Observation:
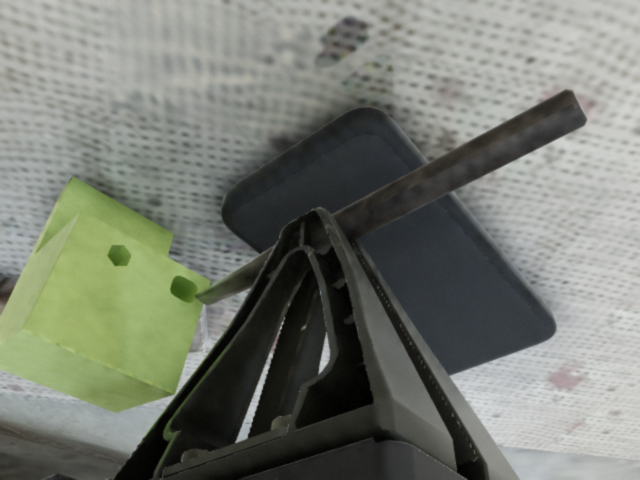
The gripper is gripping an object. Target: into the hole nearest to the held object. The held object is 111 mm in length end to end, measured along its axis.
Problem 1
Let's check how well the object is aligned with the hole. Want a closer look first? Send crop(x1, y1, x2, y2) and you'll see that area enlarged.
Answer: crop(120, 230, 260, 370)
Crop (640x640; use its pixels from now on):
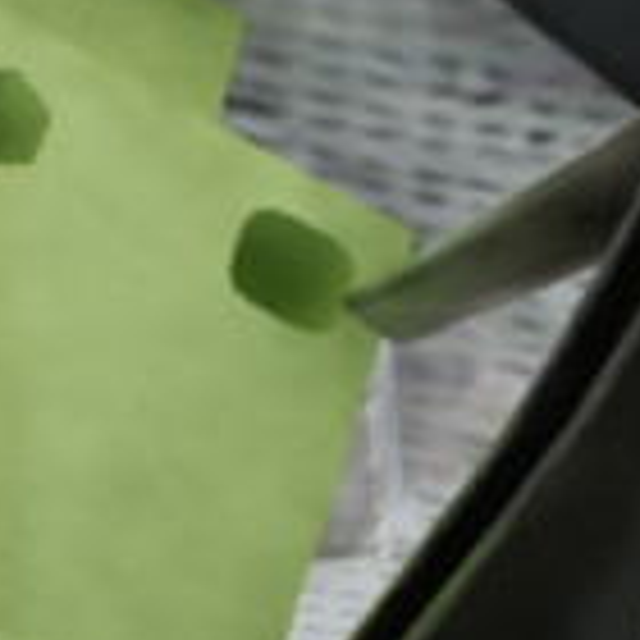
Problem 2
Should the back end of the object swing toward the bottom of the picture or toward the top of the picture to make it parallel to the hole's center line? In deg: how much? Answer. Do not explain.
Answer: 0 degrees
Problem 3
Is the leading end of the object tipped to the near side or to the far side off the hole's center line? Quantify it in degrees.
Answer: near side, 14 degrees
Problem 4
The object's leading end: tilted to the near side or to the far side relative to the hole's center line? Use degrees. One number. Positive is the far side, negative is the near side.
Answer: -14
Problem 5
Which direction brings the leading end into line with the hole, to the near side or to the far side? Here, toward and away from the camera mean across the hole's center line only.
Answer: near side
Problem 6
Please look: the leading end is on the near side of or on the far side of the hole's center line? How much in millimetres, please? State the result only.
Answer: far side, 1.4 mm
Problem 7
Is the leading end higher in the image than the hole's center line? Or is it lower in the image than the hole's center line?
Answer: lower
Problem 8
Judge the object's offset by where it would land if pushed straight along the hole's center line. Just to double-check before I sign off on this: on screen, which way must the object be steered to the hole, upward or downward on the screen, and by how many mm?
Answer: Upward, 5.3 mm
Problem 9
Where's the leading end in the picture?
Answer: (376, 320)
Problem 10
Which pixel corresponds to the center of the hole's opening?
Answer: (293, 270)
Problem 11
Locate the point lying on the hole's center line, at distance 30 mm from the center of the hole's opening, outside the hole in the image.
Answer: (559, 126)
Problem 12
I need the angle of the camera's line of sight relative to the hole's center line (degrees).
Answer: 34 degrees
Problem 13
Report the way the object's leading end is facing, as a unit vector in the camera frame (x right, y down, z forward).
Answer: [-0.78, 0.40, 0.47]
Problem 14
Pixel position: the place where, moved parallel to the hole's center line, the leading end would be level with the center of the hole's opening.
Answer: (348, 334)
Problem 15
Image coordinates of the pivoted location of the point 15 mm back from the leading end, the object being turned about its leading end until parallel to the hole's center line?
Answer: (507, 255)
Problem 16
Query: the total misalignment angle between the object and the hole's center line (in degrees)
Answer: 14 degrees
